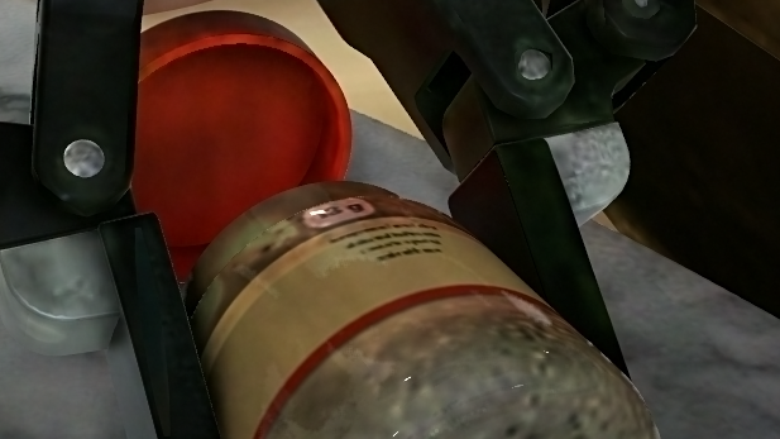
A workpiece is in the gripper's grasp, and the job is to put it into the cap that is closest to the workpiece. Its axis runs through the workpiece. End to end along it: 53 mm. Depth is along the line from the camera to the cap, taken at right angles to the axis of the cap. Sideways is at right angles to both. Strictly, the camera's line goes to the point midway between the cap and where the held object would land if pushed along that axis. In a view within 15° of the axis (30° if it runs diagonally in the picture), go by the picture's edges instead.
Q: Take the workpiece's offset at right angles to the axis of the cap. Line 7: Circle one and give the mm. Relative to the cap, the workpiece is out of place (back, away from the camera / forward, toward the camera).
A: Back, away from the camera, 3.4 mm
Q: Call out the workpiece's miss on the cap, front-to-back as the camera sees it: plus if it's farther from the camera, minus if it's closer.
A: +3.4 mm
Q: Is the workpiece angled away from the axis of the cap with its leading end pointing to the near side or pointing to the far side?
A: far side
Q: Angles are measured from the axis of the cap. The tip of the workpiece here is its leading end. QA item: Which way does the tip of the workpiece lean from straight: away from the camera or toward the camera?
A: The tip leans 6° away from the camera.
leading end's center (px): [315, 317]
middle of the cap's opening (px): [220, 164]
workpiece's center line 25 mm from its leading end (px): [390, 415]
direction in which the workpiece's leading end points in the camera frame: [-0.37, -0.39, 0.85]
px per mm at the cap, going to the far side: 5.4
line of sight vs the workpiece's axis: 36 degrees
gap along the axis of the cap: 36.3 mm
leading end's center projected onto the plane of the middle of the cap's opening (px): [226, 182]
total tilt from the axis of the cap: 6 degrees
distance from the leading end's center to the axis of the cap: 3.5 mm
